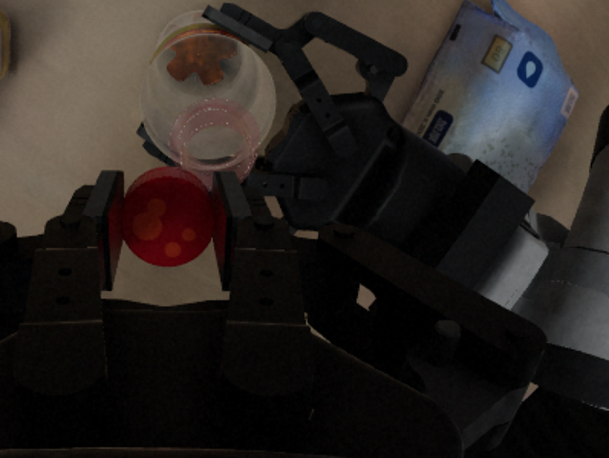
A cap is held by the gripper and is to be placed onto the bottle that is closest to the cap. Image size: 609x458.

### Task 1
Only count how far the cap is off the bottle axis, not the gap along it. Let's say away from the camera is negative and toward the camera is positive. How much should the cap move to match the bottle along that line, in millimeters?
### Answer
+14.4 mm
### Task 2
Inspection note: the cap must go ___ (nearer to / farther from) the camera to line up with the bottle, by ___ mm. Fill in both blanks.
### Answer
Nearer to, 14.4 mm
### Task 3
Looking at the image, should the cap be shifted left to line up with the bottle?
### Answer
No
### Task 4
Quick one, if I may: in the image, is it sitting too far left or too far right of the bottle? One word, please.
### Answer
left
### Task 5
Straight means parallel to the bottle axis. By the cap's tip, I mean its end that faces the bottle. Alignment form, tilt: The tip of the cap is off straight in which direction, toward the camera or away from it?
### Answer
The tip is off straight by 11° away from the camera.
